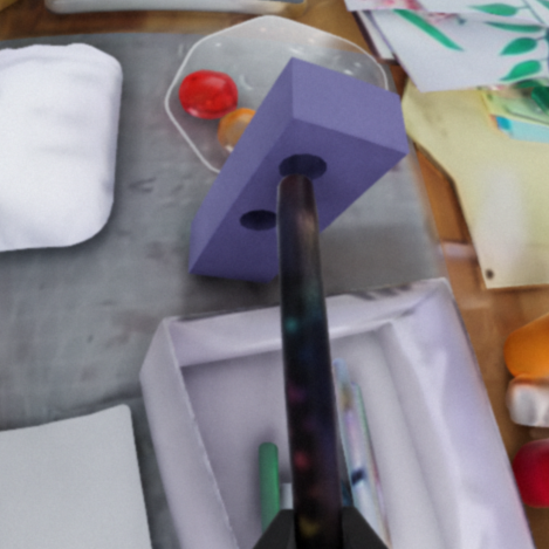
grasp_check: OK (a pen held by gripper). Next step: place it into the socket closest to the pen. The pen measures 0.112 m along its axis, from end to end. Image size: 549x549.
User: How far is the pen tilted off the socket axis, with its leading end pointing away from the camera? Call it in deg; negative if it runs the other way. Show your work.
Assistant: If it were straight, the pen would be seen about 55° from end-on
It's seen about 55° from end-on
Its rear end leans 55 - 55 = 0°
Answer: 0
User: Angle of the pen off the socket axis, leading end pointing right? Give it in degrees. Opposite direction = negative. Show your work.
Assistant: Leading end at [295, 179]
50 mm back along its center line: [306, 353]
If it were straight, that would be at [302, 353]
The difference has a component of 3.8 px right
At about 4.18 px/mm, that's 3.8 / 4.18 = 0.9 mm
Its rear end leans asin(0.9 / 50) = 1° that way, so its leading end points left
Answer: -1
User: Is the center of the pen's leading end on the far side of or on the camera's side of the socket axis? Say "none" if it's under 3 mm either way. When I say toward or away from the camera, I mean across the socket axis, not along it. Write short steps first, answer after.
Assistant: Leading end at [295, 179], socket at [302, 168]
Gap along the axis ≈ 6.9 mm
Pushed straight in, it lands at [294, 159]
Its miss has a component of 9.0 px towards the camera
Scale that way ≈ 2.03 px/mm
Offset = 9.0 / 2.03 = 4.4 mm
Answer: camera's side
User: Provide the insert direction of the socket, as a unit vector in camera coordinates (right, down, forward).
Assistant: [-0.07, -0.97, 0.22]
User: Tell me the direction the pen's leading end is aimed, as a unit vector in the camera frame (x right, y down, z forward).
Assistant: [-0.09, -0.97, 0.22]
